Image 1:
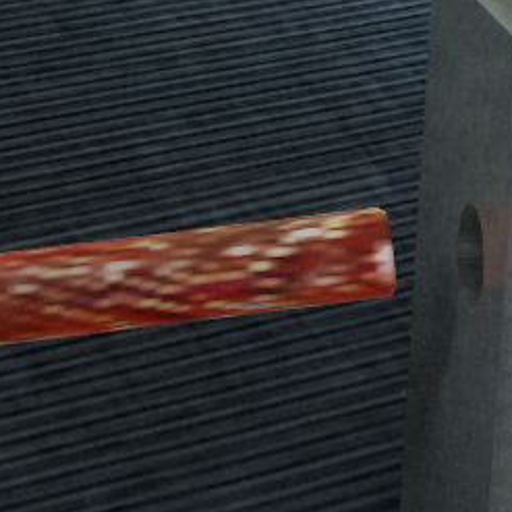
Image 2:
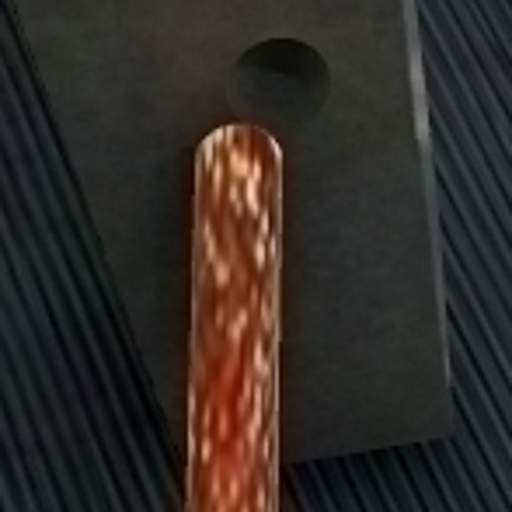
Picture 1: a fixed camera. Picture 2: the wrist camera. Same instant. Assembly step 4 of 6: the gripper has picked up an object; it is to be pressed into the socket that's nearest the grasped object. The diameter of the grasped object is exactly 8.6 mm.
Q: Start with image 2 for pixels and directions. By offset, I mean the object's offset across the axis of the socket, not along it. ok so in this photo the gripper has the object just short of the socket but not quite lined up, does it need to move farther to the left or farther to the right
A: farther to the right

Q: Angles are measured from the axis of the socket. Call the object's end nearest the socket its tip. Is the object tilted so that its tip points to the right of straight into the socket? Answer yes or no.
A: yes

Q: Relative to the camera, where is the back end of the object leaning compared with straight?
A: Away from the camera

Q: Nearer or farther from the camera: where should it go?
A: nearer

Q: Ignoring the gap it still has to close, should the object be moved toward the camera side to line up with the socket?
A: Yes

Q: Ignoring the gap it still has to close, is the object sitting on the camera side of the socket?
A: No
